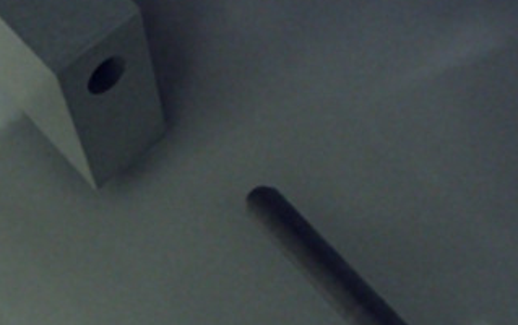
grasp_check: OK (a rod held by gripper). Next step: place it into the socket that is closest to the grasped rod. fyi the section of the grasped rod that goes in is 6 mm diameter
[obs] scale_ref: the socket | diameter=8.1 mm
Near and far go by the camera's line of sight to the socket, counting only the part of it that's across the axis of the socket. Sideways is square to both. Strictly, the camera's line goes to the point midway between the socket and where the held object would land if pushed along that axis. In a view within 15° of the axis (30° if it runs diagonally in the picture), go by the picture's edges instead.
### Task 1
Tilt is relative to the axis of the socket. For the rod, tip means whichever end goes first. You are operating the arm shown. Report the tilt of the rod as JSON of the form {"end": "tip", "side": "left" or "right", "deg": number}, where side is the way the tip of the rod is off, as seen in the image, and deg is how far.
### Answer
{"end": "tip", "side": "right", "deg": 2}
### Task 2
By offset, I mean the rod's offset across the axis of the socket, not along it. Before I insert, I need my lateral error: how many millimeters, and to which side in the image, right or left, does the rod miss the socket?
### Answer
3.2 mm, right
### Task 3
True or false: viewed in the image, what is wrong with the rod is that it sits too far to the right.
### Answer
True
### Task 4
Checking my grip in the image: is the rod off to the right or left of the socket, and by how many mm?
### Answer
Right, 3.2 mm
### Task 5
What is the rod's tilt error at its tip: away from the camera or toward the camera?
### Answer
The tip is off by 3° away from the camera.
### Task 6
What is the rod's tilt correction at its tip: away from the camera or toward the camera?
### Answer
The tip needs 3° toward the camera.
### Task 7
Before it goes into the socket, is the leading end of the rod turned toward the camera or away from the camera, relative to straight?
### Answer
away
